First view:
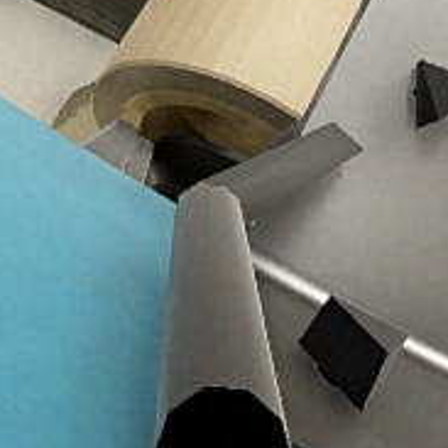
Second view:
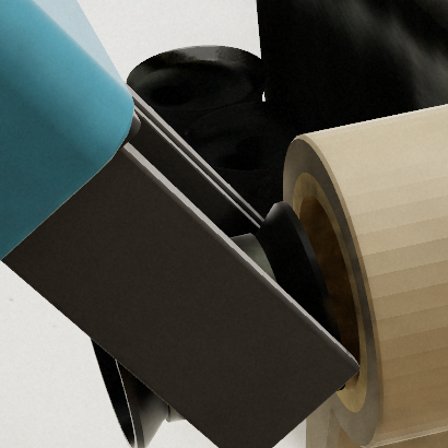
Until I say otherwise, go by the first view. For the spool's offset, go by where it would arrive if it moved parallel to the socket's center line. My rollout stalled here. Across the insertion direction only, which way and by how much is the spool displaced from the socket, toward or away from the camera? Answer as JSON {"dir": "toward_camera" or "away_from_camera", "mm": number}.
{"dir": "toward_camera", "mm": 2}
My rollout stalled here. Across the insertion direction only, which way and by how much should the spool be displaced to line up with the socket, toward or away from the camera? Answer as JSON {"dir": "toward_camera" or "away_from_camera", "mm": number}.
{"dir": "away_from_camera", "mm": 2}
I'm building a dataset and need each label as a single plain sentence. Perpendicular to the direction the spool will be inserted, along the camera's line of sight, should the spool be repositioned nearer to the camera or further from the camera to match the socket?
It should be repositioned further from the camera.
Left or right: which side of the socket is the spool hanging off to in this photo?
right
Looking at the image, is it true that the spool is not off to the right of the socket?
No
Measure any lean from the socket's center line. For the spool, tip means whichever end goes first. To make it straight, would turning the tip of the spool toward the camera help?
No
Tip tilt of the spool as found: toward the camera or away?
As found, the tip is tilted 5.8° toward the camera.
